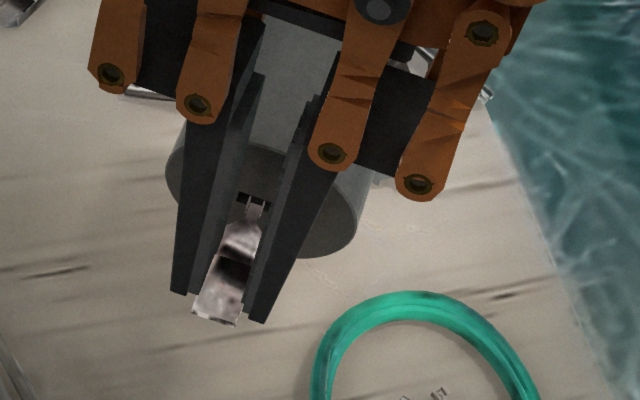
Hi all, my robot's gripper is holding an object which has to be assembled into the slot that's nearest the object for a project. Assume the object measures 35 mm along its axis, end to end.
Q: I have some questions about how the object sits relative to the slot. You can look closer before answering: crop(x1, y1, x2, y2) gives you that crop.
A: crop(140, 120, 360, 340)
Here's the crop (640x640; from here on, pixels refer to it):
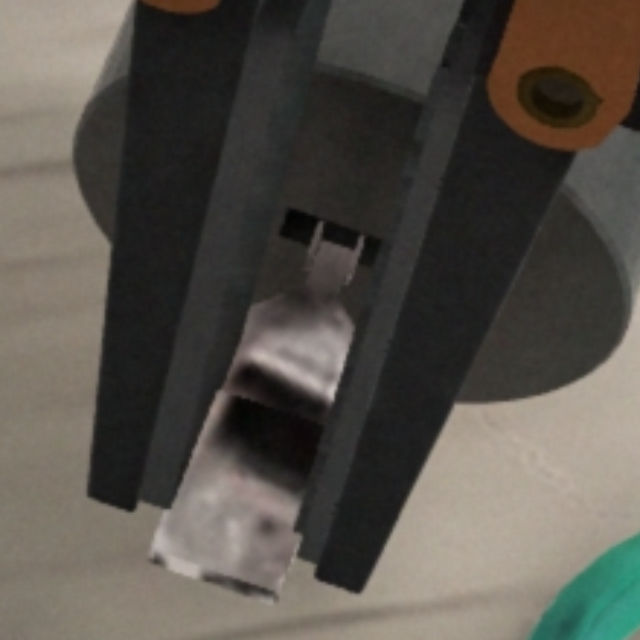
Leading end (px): [340, 237]
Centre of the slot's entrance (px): [347, 243]
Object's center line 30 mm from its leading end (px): [232, 526]
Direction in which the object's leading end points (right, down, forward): [0.30, -0.86, 0.42]
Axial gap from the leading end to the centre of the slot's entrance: 1.9 mm
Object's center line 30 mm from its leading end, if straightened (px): [236, 510]
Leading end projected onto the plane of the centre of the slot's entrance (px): [346, 220]
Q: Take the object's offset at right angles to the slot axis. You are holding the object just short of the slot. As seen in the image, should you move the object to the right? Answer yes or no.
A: Yes
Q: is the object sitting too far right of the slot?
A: no
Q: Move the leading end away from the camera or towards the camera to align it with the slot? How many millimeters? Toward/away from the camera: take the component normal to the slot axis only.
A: Away, 3.9 mm
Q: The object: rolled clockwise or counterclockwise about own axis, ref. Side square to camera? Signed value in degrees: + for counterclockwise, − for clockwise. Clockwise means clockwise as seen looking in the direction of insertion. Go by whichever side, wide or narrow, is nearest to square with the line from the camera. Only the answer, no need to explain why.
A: 3
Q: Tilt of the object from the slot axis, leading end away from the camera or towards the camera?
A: Towards
